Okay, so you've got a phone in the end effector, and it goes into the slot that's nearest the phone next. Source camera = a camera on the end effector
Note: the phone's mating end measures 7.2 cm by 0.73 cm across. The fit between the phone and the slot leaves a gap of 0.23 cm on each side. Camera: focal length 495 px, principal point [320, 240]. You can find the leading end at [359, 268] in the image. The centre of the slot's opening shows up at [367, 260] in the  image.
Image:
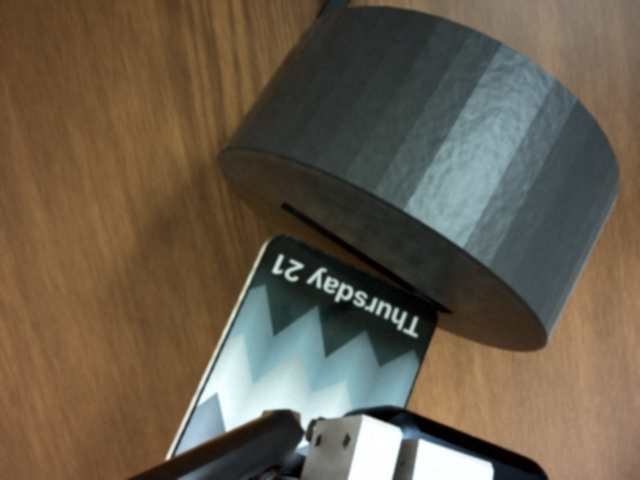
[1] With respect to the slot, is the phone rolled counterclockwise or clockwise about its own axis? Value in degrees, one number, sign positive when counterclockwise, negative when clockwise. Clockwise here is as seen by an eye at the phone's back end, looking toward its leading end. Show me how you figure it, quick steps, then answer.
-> Across its leading end, its midline runs from [280, 230] to [434, 303]
Matched to the slot, that would run from [280, 231] to [435, 303]
So it's rolled about 2° clockwise
So: -2
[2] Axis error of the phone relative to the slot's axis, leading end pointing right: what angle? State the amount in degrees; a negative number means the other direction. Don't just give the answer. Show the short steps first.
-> Leading end at [359, 268]
50 mm back along its center line: [306, 397]
If it were straight, that would be at [288, 388]
The difference has a component of 19.7 px right
At about 2.87 px/mm, that's 19.7 / 2.87 = 6.9 mm
Its back end leans asin(6.9 / 50) = 8° that way, so its leading end points left
So: -8
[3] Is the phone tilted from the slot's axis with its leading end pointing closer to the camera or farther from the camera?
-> closer
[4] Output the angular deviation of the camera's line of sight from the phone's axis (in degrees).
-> 81°
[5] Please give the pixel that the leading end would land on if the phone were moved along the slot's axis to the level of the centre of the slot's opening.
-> [366, 257]
